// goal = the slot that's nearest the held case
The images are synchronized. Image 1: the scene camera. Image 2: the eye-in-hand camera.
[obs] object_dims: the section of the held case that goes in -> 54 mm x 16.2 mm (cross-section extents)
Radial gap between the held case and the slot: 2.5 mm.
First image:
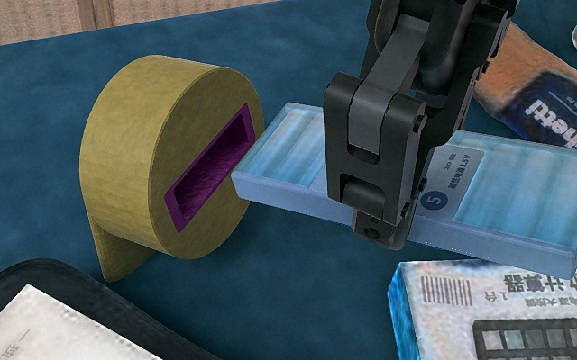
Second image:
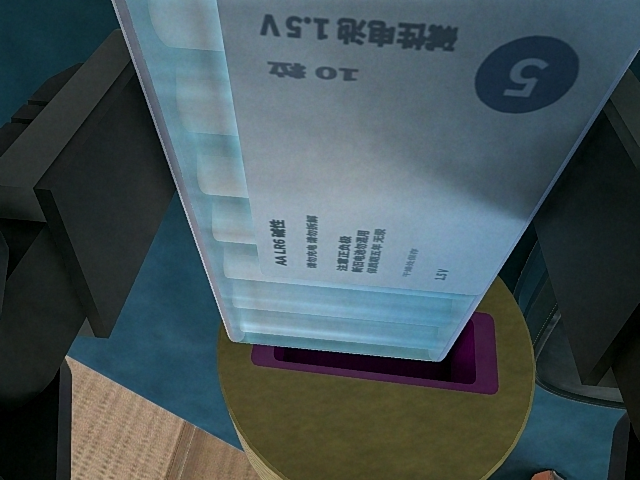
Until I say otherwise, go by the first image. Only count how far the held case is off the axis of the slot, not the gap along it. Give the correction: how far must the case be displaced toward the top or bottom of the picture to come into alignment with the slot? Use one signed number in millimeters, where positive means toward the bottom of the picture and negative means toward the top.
+13.9 mm
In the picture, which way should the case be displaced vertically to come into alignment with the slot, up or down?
Down
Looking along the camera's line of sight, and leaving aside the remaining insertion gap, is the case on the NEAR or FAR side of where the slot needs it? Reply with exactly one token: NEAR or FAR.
FAR
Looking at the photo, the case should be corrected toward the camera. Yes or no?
Yes
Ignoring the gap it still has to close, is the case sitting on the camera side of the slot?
No
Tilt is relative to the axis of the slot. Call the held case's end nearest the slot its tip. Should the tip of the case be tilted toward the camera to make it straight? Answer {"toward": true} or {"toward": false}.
{"toward": true}
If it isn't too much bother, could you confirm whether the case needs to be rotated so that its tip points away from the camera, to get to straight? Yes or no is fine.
No
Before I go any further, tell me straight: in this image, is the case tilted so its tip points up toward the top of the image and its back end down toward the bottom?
No
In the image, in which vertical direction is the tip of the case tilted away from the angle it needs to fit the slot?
Down
